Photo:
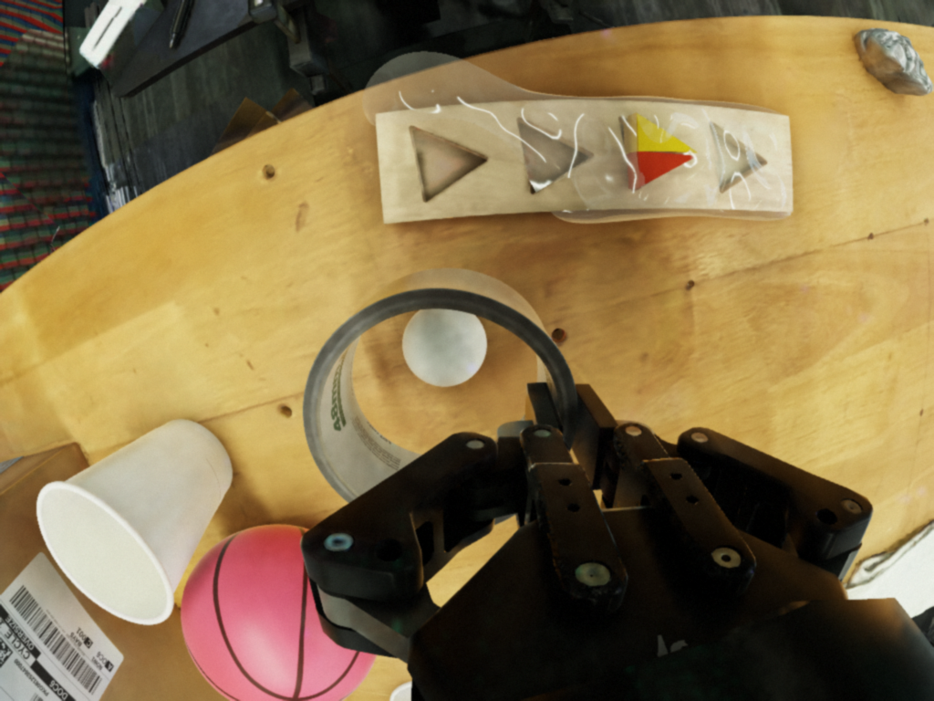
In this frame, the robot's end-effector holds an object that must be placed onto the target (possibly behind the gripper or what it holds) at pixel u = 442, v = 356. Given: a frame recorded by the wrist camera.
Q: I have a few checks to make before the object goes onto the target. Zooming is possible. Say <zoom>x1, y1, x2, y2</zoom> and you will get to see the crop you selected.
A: <zoom>320, 200, 630, 510</zoom>
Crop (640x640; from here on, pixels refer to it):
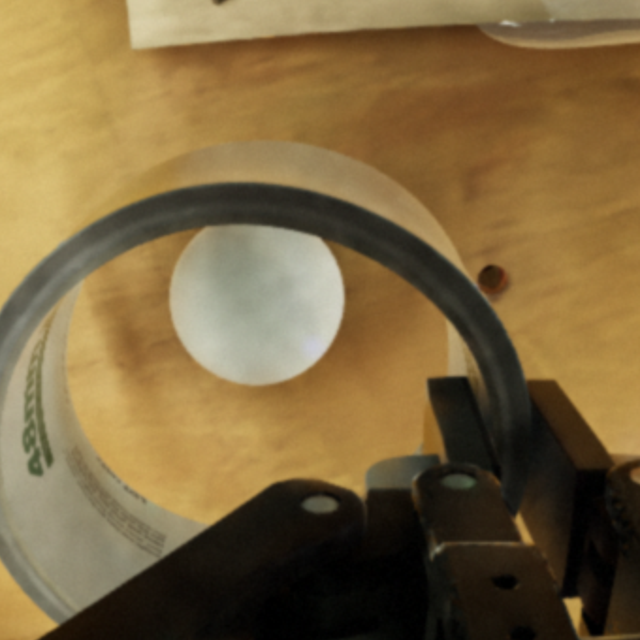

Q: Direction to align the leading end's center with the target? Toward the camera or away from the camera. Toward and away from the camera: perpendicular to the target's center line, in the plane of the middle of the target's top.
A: Toward

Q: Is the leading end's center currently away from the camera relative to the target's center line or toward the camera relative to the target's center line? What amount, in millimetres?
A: Away, 4.4 mm
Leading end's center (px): [252, 359]
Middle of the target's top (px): [251, 323]
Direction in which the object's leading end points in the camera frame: [0.01, -0.29, 0.96]
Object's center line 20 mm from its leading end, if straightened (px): [246, 396]
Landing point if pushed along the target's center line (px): [255, 344]
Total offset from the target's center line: 4.7 mm
